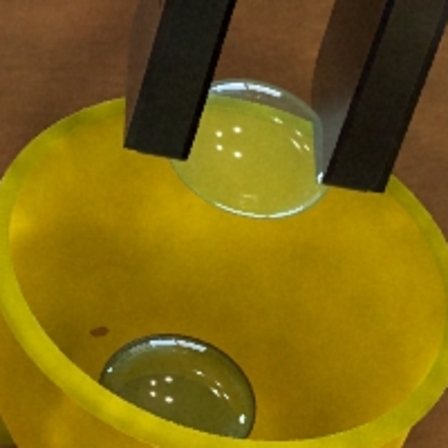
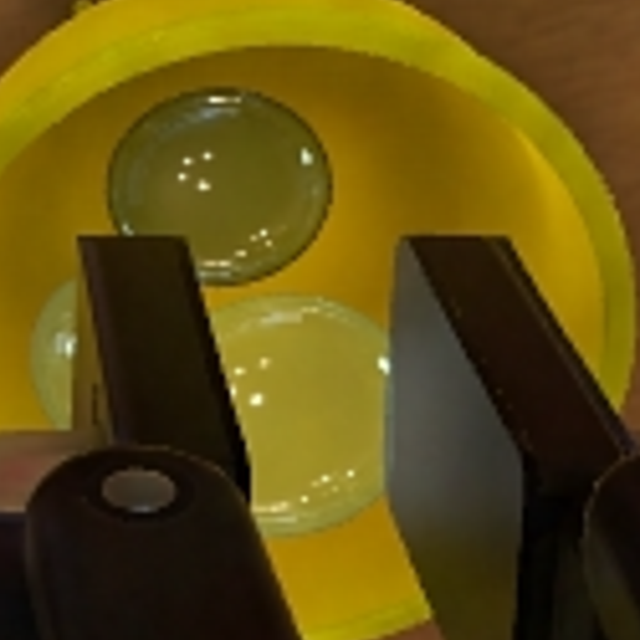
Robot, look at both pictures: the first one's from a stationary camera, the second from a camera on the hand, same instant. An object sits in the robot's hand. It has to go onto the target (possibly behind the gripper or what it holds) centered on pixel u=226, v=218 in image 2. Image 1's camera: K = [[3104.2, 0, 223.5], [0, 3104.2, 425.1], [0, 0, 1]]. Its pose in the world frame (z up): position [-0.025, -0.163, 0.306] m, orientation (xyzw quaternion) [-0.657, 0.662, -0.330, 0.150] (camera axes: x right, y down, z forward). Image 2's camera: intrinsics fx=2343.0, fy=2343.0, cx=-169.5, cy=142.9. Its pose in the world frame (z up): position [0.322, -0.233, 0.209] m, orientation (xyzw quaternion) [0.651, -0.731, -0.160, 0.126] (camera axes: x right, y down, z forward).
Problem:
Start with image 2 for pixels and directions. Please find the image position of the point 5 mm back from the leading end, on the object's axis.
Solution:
(283, 434)
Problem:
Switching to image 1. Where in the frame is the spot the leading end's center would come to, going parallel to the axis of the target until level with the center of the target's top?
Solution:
(178, 357)
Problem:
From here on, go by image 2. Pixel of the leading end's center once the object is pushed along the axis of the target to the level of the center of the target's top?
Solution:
(214, 200)
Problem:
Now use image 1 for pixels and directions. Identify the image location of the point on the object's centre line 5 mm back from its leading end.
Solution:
(256, 135)
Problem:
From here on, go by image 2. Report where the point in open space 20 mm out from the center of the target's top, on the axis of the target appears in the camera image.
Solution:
(258, 323)
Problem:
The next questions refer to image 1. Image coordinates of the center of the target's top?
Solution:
(187, 369)
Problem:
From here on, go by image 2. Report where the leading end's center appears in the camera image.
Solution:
(273, 398)
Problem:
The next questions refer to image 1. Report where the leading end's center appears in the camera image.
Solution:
(245, 164)
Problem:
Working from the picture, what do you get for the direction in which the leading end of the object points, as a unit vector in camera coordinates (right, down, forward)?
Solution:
[-0.25, 0.60, 0.76]
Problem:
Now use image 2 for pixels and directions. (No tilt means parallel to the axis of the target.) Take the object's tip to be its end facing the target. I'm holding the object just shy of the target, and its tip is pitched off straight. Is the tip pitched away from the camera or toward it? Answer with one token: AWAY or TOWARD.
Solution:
TOWARD
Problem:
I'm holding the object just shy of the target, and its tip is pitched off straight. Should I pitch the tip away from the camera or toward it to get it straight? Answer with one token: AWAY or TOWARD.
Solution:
AWAY
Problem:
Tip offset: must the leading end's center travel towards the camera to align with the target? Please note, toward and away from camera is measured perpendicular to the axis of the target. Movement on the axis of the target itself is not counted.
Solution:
No
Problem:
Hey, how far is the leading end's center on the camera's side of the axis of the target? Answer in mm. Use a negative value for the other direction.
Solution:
2
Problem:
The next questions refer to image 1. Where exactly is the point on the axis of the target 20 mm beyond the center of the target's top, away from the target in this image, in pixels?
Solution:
(224, 263)
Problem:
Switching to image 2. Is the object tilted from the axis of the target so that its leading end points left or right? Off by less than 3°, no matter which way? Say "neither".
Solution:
neither
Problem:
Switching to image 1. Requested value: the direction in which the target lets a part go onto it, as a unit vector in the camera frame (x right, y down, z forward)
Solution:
[-0.23, 0.63, 0.74]
